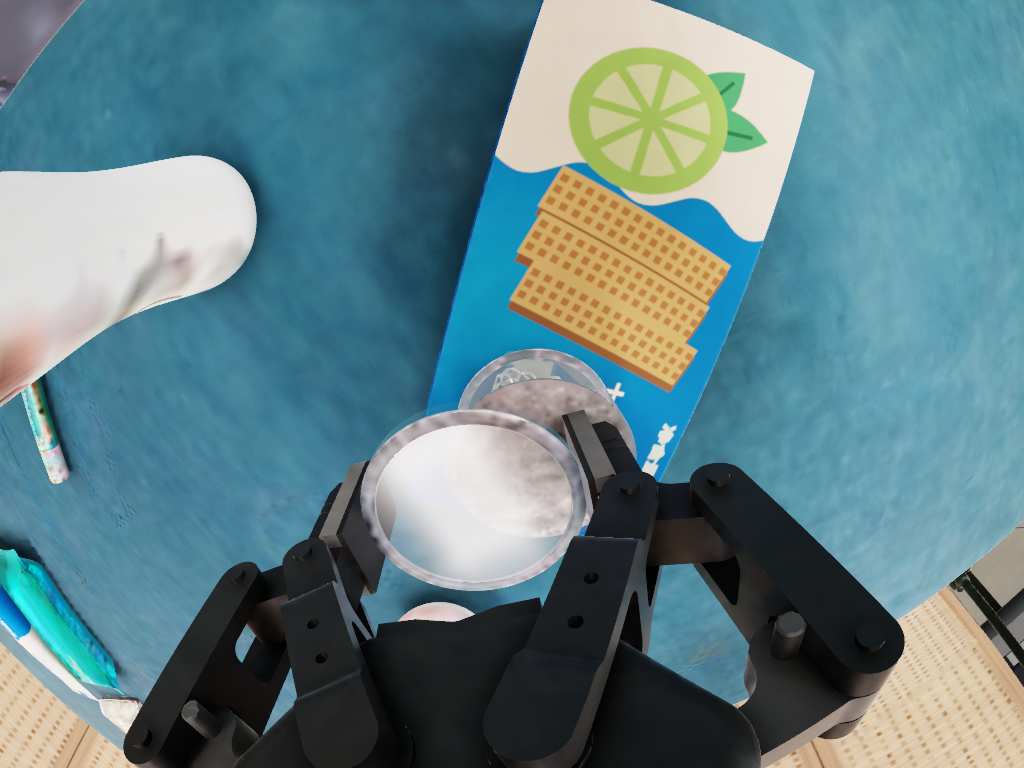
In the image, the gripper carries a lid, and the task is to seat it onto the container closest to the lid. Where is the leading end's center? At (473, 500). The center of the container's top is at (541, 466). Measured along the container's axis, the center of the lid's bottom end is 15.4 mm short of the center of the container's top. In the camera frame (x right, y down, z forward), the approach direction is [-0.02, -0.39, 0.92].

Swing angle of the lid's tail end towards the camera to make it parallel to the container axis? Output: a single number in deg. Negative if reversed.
-1
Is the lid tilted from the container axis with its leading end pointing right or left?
Left
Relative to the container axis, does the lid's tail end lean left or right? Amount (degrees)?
3° right
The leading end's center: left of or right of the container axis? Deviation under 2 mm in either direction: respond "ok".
Left
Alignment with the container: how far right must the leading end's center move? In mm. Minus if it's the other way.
19.7
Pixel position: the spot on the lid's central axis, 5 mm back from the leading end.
(473, 511)
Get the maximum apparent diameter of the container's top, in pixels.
192
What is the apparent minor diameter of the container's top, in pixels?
161
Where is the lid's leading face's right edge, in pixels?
(581, 493)
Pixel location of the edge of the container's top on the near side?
(542, 376)
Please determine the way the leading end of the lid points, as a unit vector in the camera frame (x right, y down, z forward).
[-0.07, -0.38, 0.92]
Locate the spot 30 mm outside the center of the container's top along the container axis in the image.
(549, 530)
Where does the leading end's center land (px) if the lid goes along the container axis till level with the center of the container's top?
(476, 469)
